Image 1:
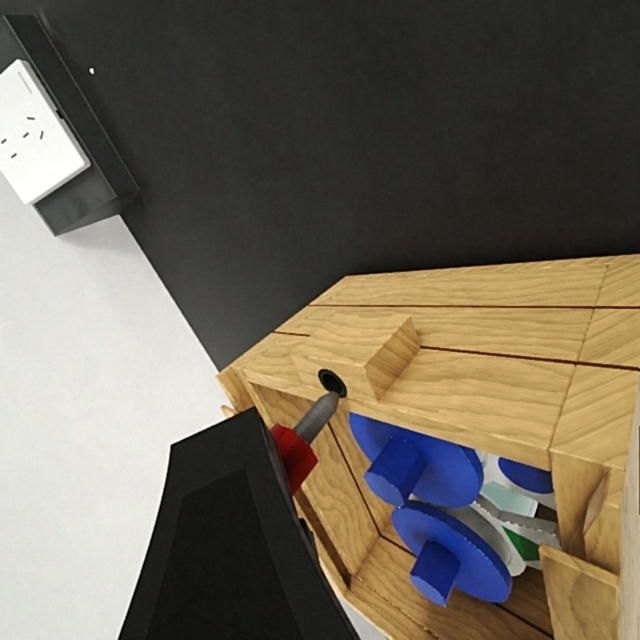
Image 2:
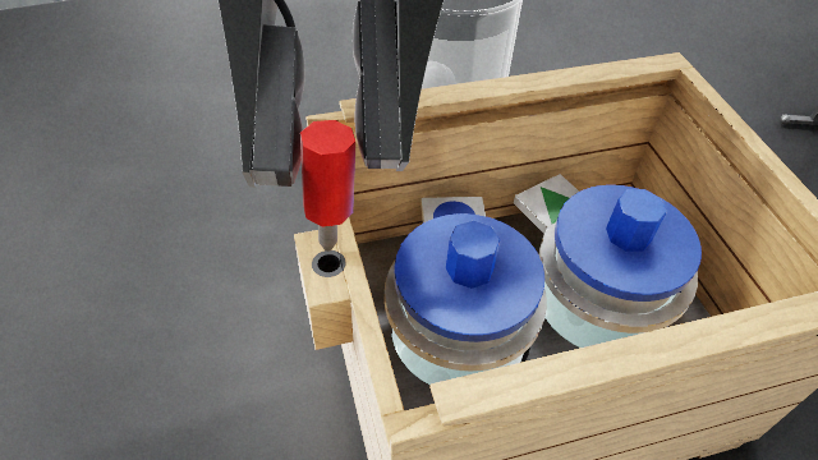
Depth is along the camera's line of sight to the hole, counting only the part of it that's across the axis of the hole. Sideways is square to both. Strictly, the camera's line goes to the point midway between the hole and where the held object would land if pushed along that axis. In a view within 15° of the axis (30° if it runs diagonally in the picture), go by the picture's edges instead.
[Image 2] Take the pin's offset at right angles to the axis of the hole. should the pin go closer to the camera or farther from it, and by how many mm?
closer to the camera, 3.7 mm
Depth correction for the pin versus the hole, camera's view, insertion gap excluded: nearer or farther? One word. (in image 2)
nearer
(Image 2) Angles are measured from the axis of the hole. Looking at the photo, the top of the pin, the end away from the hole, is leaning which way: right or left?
right
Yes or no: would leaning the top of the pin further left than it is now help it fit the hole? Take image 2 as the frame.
yes
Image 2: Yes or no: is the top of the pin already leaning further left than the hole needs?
no
